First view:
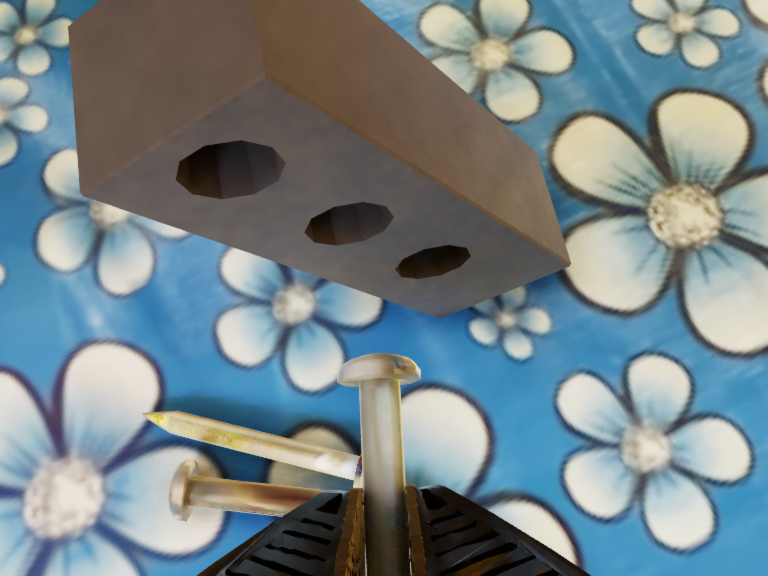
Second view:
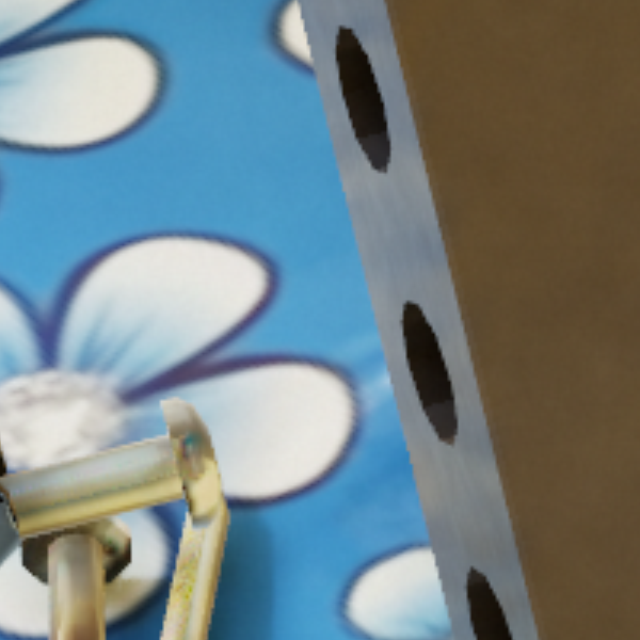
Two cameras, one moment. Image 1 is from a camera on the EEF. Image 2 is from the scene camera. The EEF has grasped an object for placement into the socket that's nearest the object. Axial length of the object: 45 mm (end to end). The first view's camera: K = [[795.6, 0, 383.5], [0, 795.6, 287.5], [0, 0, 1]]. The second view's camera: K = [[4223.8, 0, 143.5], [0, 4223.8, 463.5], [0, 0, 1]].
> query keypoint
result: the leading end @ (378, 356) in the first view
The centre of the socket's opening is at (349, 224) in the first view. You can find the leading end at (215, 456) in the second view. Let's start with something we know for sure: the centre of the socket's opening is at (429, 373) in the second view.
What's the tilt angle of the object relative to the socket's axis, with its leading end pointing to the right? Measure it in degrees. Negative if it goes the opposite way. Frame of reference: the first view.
8.9

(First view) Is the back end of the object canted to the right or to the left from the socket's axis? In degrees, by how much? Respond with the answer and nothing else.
Left, 8.9°

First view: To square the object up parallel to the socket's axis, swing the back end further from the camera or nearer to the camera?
Nearer

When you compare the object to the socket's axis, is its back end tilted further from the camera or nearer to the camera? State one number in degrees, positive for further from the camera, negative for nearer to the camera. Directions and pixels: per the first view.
5.1

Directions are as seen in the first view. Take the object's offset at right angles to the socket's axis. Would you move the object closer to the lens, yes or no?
Yes

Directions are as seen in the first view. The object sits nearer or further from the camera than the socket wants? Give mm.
Further, 2.0 mm.
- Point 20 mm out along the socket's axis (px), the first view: (376, 353)
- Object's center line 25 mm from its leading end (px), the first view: (387, 544)
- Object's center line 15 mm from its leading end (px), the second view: (46, 499)
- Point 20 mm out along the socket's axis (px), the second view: (212, 437)
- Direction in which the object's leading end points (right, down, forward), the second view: [0.97, -0.25, 0.00]
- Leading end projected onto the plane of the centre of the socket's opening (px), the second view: (431, 391)
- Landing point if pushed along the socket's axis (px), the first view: (351, 230)
